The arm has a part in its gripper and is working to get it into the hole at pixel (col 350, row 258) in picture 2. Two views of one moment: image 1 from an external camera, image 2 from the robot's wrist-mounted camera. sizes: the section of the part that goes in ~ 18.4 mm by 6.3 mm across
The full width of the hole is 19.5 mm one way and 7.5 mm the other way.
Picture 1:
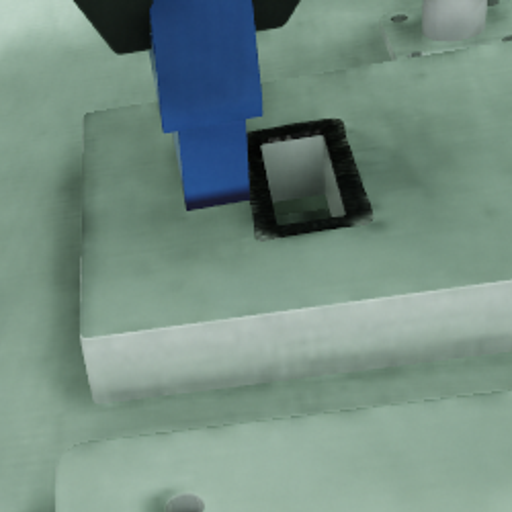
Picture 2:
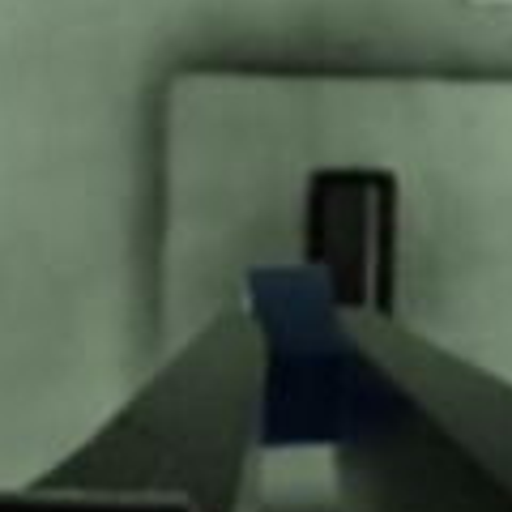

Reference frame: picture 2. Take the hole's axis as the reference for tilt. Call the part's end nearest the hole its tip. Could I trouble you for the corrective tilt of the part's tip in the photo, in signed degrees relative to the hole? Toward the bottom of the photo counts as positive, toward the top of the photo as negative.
+6°
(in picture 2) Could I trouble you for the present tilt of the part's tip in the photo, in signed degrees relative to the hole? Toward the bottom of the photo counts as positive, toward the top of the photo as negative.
-6°
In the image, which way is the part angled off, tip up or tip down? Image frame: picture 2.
Tip up
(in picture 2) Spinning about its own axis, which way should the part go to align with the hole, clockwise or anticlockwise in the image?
It should go clockwise.
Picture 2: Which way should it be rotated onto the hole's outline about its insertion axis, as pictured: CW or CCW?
CW
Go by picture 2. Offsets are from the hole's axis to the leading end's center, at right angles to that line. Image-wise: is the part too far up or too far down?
Too far down
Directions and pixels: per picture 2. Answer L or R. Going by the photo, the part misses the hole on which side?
L
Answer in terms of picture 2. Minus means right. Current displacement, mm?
10 mm
